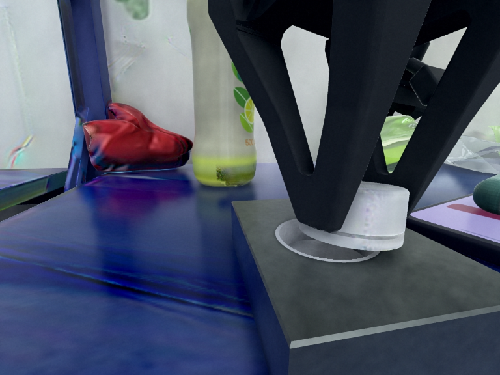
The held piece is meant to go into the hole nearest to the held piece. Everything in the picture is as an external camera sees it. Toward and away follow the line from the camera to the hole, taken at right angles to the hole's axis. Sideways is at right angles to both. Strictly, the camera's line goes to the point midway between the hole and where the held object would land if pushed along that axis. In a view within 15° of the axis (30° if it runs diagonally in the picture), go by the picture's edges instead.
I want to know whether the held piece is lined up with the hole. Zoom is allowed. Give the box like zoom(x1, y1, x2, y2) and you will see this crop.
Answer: zoom(210, 85, 500, 375)
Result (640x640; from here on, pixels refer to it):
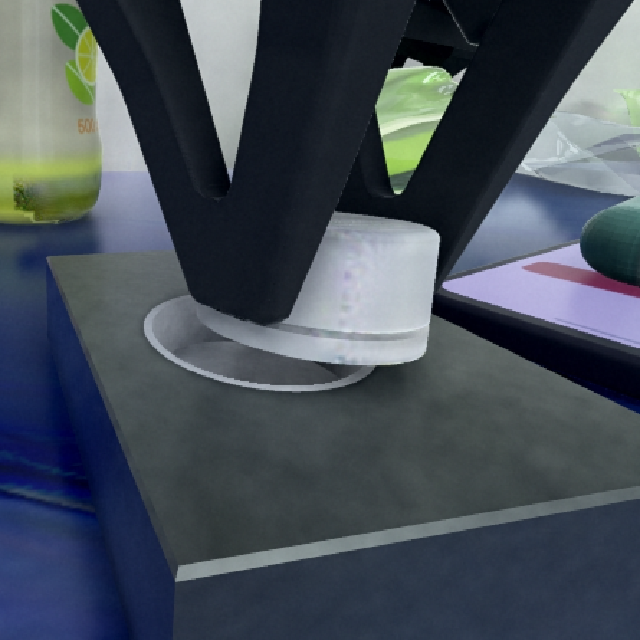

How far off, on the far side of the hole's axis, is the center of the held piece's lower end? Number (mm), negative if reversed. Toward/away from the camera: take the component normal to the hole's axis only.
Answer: -1.3

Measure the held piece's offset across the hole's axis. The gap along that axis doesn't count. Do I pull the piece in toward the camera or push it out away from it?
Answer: Push it out away from the camera, 1.3 mm.

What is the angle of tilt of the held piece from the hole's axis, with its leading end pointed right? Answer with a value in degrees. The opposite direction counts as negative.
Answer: -0.2

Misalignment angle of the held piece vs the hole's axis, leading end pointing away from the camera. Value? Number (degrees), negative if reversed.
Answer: -7.0

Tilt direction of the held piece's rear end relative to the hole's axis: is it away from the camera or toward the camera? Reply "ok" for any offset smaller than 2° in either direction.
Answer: Away
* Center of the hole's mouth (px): [253, 331]
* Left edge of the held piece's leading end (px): [197, 308]
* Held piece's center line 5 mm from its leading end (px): [306, 291]
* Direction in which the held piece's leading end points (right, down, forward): [-0.05, 0.99, 0.13]
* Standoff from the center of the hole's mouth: 3.0 mm
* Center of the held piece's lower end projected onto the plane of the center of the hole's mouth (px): [300, 342]
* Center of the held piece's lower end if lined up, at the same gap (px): [255, 313]
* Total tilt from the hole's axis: 7.0°
